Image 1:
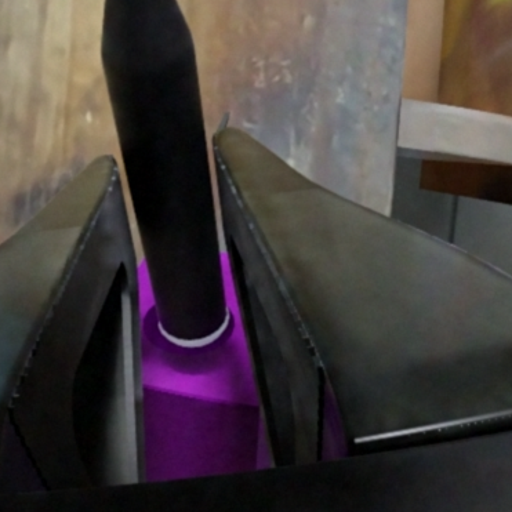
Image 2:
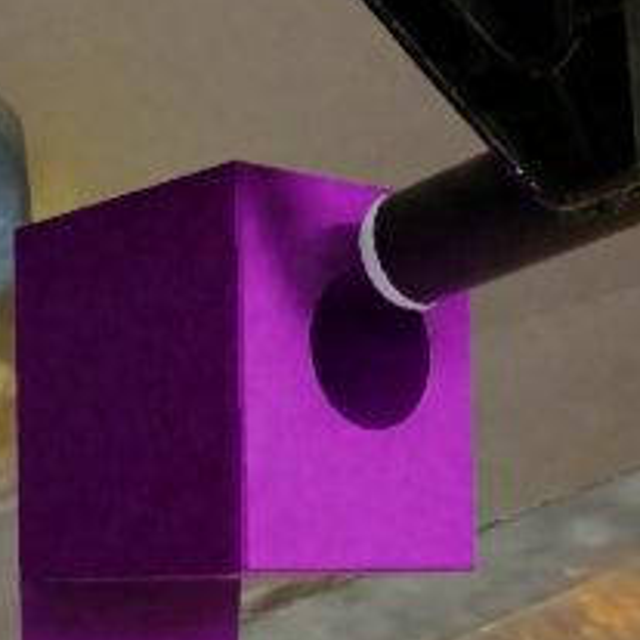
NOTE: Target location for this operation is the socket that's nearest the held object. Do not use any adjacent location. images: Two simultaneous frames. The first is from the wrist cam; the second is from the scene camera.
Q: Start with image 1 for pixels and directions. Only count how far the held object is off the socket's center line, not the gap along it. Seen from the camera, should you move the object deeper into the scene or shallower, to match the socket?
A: Deeper
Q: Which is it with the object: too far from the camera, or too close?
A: Too close to the camera, 9.6 mm.
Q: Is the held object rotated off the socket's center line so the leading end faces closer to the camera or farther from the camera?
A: farther
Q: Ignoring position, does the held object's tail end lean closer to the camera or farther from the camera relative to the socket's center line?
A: closer
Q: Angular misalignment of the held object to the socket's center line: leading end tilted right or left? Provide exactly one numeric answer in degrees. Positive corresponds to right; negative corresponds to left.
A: 5
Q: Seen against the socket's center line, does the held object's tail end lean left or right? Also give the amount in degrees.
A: 5° left
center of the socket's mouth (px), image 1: [188, 322]
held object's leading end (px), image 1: [194, 326]
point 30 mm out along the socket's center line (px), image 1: [184, 197]
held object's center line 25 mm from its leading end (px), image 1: [177, 227]
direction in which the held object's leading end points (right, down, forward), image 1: [0.11, 0.66, 0.74]
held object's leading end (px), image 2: [391, 258]
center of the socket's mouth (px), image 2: [372, 348]
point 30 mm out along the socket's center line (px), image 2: [570, 314]
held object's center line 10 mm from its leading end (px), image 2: [457, 230]
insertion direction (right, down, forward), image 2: [-0.68, 0.03, 0.73]
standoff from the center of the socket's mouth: 7.7 mm
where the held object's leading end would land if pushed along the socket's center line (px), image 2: [344, 268]
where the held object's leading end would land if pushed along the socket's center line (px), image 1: [195, 355]
